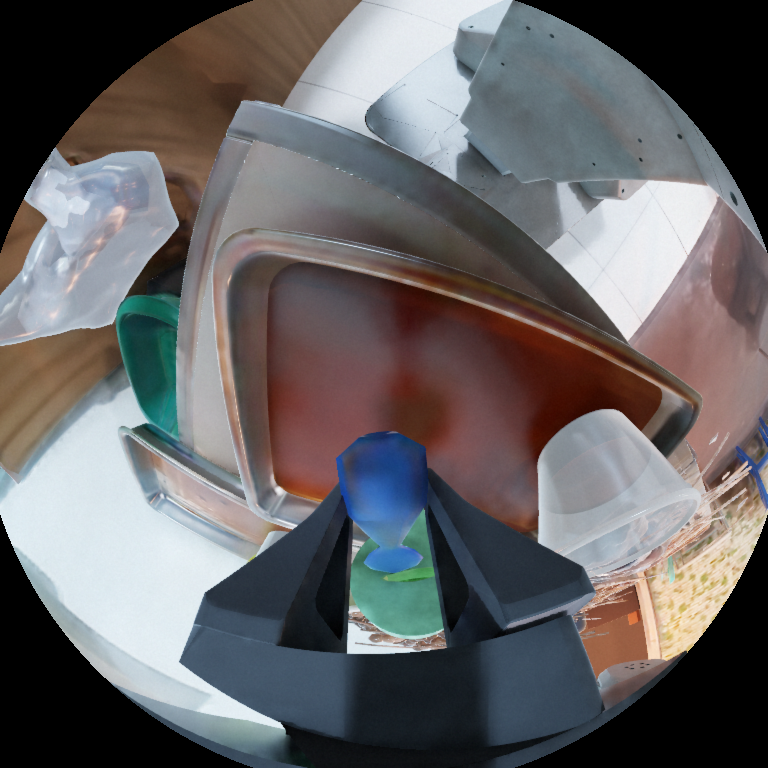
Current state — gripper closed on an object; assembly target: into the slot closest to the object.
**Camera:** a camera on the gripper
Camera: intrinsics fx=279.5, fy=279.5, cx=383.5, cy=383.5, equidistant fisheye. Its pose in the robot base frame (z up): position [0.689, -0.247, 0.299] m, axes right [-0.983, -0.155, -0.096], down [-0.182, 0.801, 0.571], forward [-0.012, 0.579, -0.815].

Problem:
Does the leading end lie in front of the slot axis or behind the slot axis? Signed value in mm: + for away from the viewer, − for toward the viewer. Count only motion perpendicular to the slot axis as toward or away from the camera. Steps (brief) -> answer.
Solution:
Leading end at (394, 570), slot at (414, 575)
Gap along the axis ≈ 1.4 mm
Pushed straight in, it lands at (394, 571)
Its miss has a component of 4.8 px away from the viewer
Scale that way ≈ 1.43 px/mm
Offset = 4.8 / 1.43 = 3.4 mm
So: 3.4

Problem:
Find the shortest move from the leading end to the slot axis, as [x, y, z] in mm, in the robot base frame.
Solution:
[-11.7, -2.7, 2.2]

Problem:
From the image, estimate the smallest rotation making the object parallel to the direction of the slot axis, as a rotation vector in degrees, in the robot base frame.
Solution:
[0, 0, 0]

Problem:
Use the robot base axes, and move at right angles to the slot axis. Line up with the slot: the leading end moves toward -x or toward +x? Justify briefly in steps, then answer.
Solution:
Move to the right ≈ 11.8 mm, along [-0.97, -0.22, -0.10]
Move away from the viewer ≈ -3.4 mm, along [0.09, 0.02, -1.00]
x: 11.8 × -0.97 + -3.4 × 0.09 = -11.8 mm
So: -x

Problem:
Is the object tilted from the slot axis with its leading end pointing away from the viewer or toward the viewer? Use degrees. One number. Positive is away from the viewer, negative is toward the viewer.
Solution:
0

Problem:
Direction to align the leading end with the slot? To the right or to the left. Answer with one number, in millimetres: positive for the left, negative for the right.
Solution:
-11.8

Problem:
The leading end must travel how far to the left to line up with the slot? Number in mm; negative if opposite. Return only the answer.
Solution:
-11.8

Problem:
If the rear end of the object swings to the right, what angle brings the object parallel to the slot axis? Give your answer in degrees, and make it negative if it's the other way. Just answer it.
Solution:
0

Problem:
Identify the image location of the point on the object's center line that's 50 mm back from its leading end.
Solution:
(391, 541)

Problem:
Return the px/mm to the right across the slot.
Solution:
1.6

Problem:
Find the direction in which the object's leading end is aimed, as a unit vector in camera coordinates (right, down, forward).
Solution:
[0.06, 0.82, 0.57]

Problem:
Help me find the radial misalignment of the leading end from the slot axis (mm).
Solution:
12.2 mm
